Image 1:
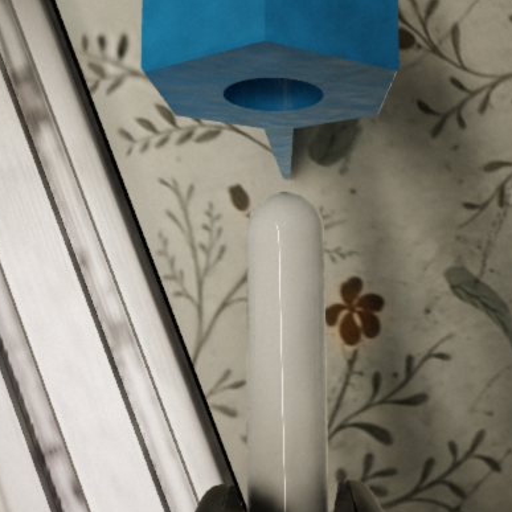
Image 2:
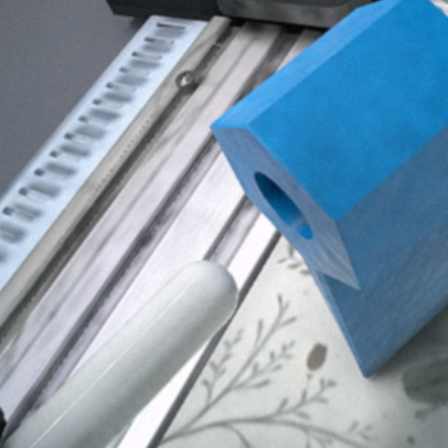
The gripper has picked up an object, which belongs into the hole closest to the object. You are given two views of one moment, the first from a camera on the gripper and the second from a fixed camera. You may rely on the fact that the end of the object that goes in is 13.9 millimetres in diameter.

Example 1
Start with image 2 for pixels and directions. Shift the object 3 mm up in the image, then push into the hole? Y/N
No. Tilt the object's back end 5° up in the image and 6° closer to the camera, pivoting on its leading end. Then make that move, and slide it straight in.
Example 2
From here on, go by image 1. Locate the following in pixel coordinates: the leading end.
(285, 191)
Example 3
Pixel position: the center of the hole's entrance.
(273, 95)
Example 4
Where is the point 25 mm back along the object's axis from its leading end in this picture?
(286, 335)
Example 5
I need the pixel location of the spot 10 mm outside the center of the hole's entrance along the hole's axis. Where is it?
(273, 153)
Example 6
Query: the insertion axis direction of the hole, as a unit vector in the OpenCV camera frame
[0.00, -1.00, 0.08]
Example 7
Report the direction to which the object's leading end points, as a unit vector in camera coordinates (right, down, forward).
[-0.01, -1.00, -0.05]
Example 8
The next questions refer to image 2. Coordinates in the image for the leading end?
(228, 270)
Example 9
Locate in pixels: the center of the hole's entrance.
(282, 206)
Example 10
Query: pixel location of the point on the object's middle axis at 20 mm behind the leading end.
(153, 345)
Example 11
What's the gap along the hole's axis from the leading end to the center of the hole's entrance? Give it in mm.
16 mm
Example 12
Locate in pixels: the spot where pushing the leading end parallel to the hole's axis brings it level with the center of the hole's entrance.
(291, 216)
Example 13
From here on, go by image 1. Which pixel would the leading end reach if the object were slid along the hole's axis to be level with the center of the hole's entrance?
(285, 99)
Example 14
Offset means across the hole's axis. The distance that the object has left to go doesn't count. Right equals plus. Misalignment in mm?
2 mm
